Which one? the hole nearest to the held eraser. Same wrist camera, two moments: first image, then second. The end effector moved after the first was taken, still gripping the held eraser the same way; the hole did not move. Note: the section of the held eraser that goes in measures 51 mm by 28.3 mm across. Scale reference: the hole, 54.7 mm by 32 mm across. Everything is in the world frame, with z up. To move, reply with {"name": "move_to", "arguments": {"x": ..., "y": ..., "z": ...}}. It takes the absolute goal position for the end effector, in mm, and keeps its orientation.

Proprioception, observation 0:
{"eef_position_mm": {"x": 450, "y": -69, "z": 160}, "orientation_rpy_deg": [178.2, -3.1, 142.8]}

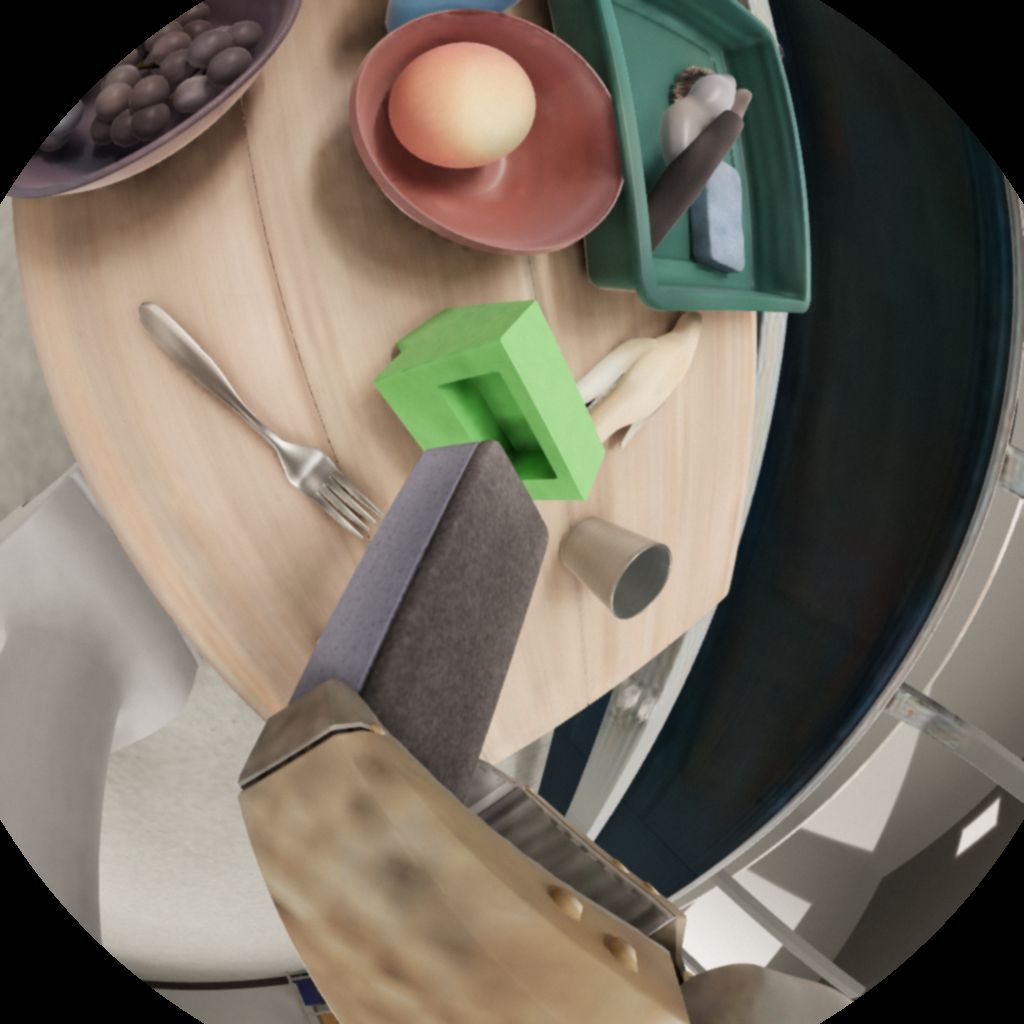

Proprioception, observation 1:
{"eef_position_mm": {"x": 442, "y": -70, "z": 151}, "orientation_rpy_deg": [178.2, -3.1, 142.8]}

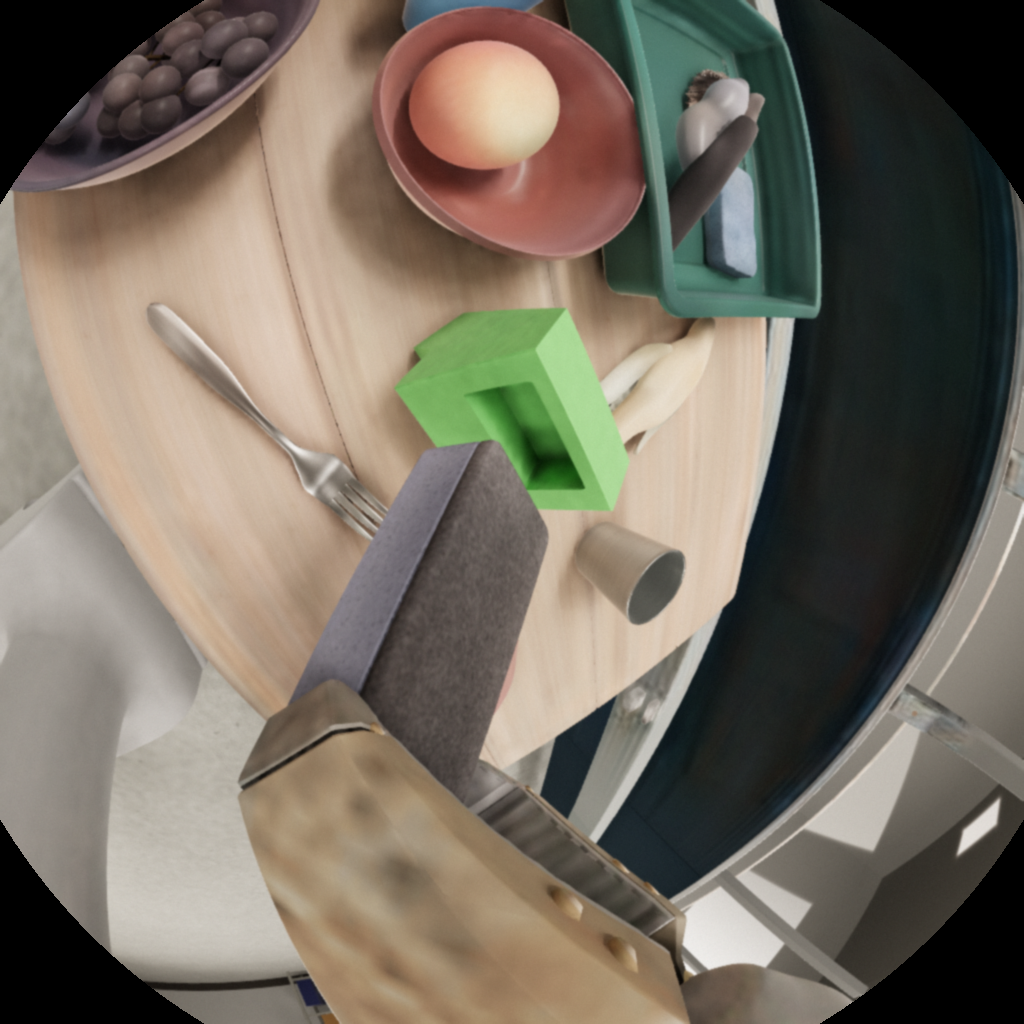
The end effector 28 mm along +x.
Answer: {"name": "move_to", "arguments": {"x": 470, "y": -70, "z": 151}}

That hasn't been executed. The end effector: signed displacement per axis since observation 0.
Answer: {"x": -8, "y": -1, "z": -9}
